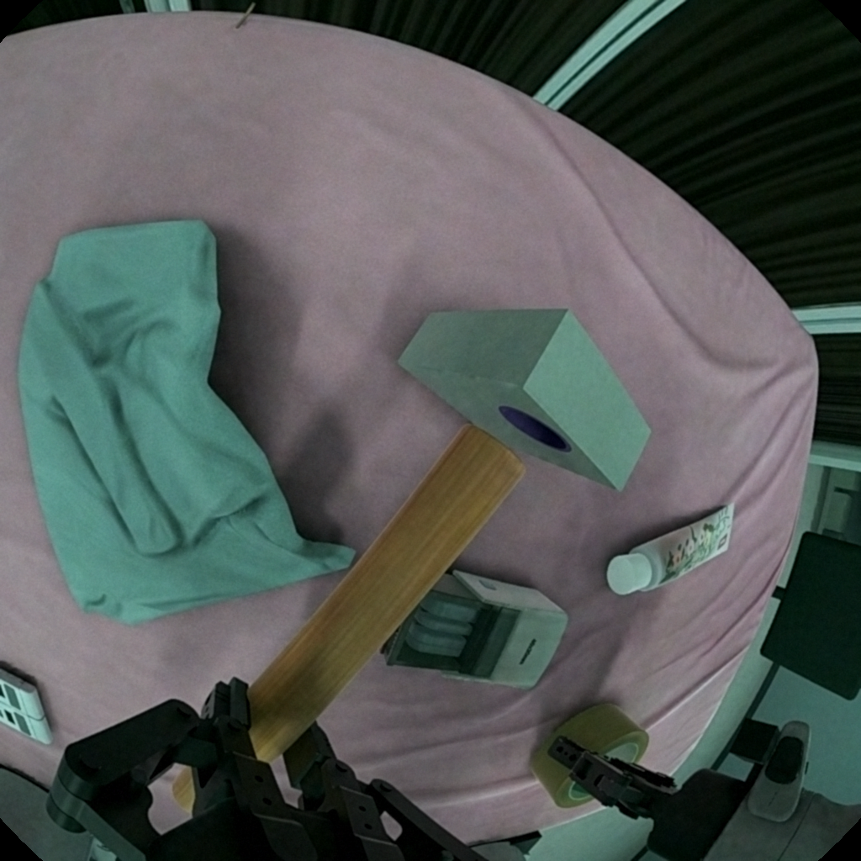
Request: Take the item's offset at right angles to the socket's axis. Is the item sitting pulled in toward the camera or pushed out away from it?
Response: Pulled in toward the camera, 13 mm.
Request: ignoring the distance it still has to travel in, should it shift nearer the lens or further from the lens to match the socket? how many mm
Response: further from the lens, 13 mm
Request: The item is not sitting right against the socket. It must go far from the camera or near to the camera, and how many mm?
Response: Far from the camera, by 13 mm.
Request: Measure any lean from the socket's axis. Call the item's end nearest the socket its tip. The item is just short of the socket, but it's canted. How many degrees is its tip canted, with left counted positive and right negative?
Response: -5.6°
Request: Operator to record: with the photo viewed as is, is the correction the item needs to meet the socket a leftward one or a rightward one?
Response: Rightward
